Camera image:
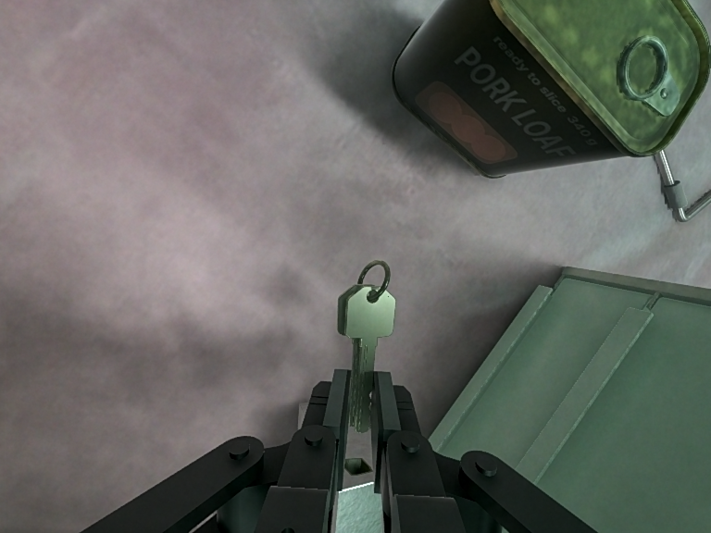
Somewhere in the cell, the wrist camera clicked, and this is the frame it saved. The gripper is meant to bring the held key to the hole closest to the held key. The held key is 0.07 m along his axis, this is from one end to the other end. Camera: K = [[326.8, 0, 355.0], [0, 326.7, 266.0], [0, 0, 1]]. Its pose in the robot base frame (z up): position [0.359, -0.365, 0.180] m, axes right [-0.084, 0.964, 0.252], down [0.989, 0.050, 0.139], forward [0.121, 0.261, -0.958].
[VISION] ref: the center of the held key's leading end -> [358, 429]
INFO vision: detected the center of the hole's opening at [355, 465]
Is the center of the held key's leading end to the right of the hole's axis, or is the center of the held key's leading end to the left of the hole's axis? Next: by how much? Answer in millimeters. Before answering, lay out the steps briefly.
Leading end at [358, 429], hole at [355, 465]
Gap along the axis ≈ 20.0 mm
Pushed straight in, it lands at [354, 473]
Its miss has a component of 1.2 px to the left
Scale that way ≈ 2.36 px/mm
Offset = 1.2 / 2.36 = 0.5 mm
Final answer: 0.5 mm left
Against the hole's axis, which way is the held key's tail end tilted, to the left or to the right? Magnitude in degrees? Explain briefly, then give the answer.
Leading end at [358, 429]
50 mm back along its center line: [366, 310]
If it were straight, that would be at [368, 310]
The difference has a component of 2.9 px to the left
At about 2.56 px/mm, that's 2.9 / 2.56 = 1.1 mm
Its tail end leans asin(1.1 / 50) = 1° that way, so its leading end points to the right
Final answer: 1 degree left
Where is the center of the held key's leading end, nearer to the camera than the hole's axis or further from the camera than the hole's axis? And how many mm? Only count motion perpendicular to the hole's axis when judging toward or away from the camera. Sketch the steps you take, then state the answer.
Leading end at [358, 429], hole at [355, 465]
Gap along the axis ≈ 20.0 mm
Pushed straight in, it lands at [354, 473]
Its miss has a component of 8.1 px nearer to the camera
Scale that way ≈ 1.73 px/mm
Offset = 8.1 / 1.73 = 4.7 mm
Final answer: 4.7 mm nearer
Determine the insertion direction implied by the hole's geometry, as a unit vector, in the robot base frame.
[1.00, 0.00, 0.00]
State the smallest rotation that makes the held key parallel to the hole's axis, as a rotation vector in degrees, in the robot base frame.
[0, 1, -1]
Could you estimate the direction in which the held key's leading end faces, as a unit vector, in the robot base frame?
[1.00, 0.02, 0.01]
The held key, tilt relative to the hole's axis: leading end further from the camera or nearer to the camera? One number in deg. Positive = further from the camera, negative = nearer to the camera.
0
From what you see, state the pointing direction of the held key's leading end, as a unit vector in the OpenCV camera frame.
[-0.06, 0.99, 0.12]
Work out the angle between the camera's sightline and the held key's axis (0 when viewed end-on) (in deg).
57
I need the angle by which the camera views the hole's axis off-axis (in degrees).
52
